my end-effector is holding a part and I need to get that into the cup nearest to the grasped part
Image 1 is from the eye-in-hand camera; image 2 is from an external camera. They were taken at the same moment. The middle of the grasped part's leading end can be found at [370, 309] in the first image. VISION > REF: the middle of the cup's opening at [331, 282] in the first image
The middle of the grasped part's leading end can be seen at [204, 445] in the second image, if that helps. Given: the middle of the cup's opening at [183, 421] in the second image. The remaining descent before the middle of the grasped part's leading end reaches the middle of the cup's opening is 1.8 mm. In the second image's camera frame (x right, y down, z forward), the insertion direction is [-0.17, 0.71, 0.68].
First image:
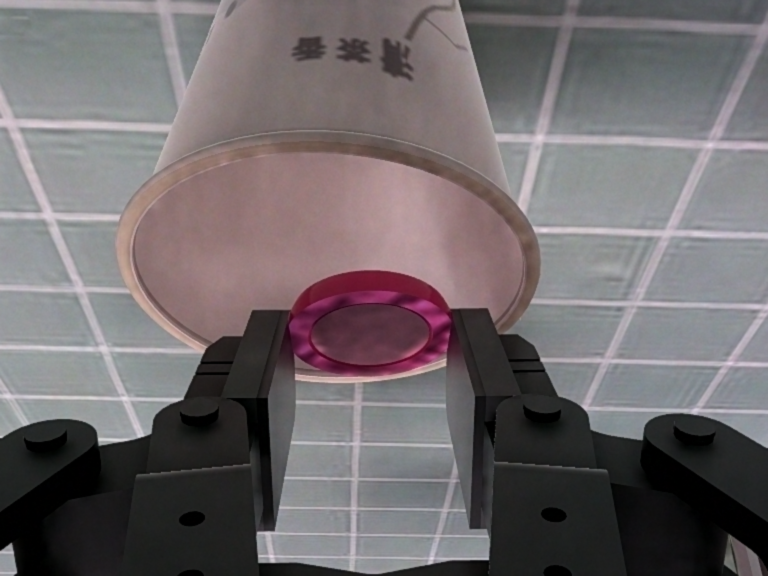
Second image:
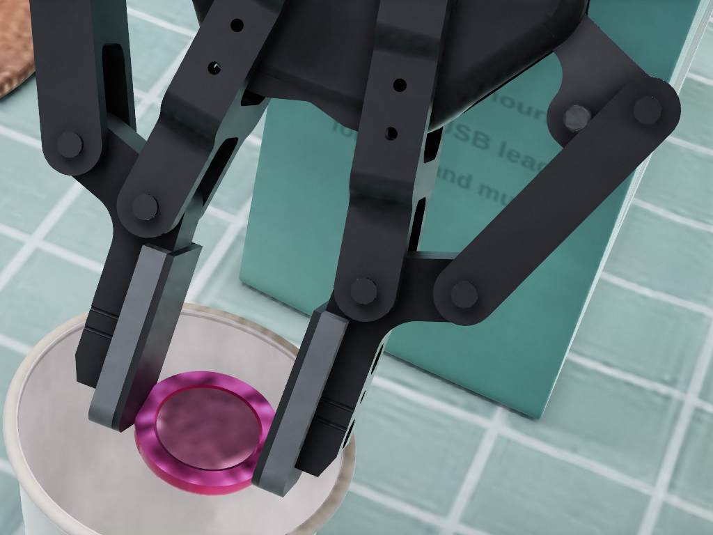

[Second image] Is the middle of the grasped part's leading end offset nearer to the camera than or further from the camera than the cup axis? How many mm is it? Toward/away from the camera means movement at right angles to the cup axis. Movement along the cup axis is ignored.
nearer, 7 mm
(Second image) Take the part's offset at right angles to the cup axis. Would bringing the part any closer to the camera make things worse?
Yes
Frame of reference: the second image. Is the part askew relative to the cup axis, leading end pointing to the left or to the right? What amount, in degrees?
left, 1°
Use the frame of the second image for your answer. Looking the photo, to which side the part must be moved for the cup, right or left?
Left
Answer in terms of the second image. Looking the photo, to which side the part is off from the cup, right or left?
Right
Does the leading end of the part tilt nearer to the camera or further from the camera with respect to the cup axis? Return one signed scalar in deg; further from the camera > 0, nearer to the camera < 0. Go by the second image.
1
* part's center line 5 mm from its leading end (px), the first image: [370, 332]
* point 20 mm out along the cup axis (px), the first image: [326, 381]
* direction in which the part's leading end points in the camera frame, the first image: [-0.02, -0.82, 0.57]
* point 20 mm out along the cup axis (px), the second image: [193, 355]
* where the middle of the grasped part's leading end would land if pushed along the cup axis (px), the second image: [203, 451]
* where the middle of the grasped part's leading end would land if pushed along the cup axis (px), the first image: [370, 300]
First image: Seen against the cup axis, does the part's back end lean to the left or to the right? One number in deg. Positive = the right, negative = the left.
1
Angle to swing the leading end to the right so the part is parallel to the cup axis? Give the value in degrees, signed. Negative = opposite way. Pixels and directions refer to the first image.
1
